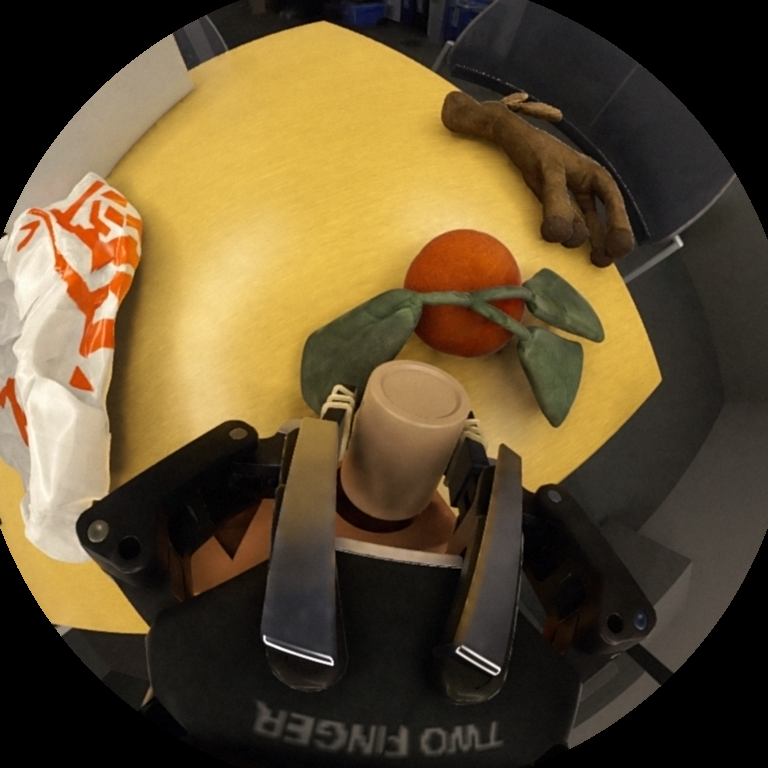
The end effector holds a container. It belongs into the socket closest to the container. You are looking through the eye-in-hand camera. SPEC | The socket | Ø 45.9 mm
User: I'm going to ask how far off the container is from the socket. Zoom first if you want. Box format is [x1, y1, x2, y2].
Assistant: [240, 350, 480, 590]
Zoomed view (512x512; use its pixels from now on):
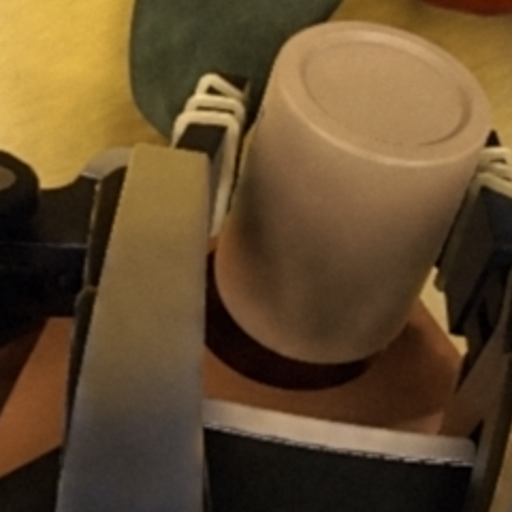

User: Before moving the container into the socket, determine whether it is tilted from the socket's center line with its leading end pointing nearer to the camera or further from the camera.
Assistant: Further

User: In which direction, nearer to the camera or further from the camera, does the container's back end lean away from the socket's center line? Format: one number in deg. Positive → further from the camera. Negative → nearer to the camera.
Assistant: -9

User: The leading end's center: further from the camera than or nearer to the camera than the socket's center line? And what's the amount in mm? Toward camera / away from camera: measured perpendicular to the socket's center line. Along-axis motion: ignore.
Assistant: Further, 5.0 mm

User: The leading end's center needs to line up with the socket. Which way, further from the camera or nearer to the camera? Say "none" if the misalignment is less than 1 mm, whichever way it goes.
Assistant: Nearer
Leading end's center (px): [317, 272]
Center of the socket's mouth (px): [290, 304]
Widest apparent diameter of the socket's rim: 207 px
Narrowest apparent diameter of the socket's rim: 151 px
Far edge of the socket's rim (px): [313, 240]
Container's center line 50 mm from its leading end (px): [381, 99]
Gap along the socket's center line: 7.5 mm
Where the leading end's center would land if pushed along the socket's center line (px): [309, 294]
